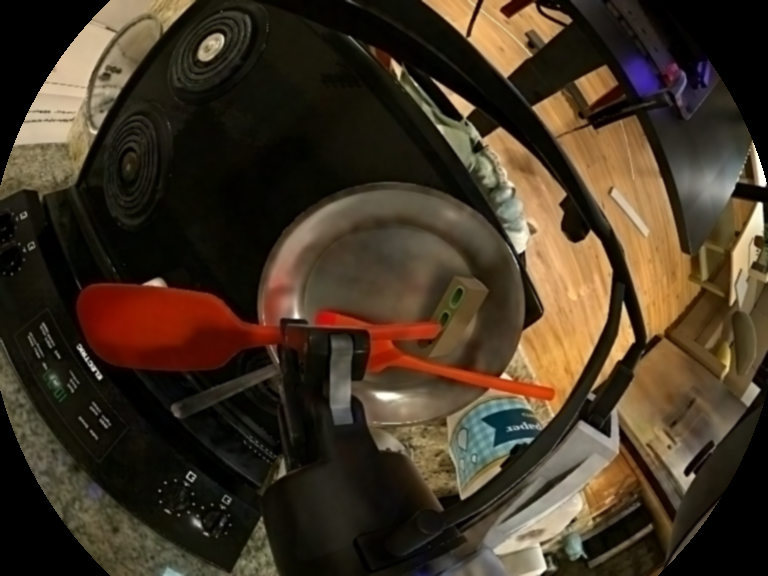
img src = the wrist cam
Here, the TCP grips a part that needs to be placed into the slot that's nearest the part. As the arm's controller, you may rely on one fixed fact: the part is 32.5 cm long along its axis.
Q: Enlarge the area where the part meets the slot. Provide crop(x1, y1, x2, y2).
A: crop(380, 280, 480, 380)
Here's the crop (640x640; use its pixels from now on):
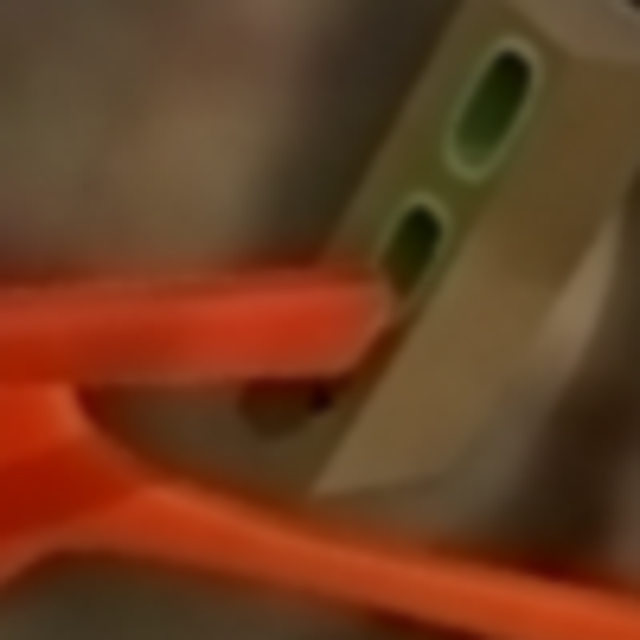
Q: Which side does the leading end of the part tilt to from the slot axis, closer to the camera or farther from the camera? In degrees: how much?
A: closer, 4°
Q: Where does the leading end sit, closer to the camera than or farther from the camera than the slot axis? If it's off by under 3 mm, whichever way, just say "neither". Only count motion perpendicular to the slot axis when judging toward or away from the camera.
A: neither
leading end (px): (372, 317)
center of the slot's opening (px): (403, 261)
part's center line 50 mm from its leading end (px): (132, 332)
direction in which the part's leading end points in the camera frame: [0.83, 0.05, 0.55]
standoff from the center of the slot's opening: 9.3 mm
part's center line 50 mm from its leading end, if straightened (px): (149, 331)
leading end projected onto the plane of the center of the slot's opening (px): (408, 315)
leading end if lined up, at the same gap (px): (368, 262)
